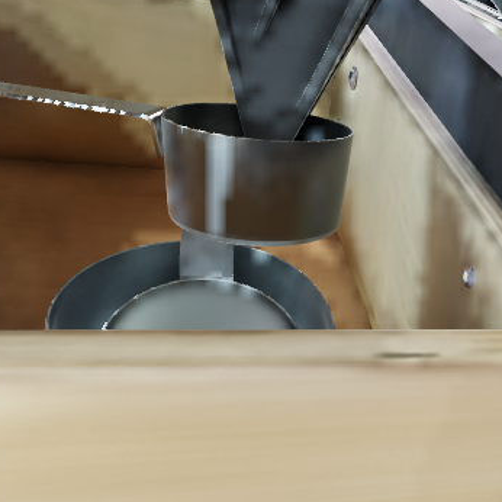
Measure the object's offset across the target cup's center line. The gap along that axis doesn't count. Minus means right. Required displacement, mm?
14.2 mm
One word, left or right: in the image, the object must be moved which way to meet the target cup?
left
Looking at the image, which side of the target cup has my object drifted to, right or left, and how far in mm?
Right, 14.2 mm
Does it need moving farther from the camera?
No.
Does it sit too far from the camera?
Yes.
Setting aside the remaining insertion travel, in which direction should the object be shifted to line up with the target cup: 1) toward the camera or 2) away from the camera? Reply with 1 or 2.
1
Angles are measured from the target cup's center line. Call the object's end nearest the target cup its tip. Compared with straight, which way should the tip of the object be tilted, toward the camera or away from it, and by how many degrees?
Away from the camera, 12.1°
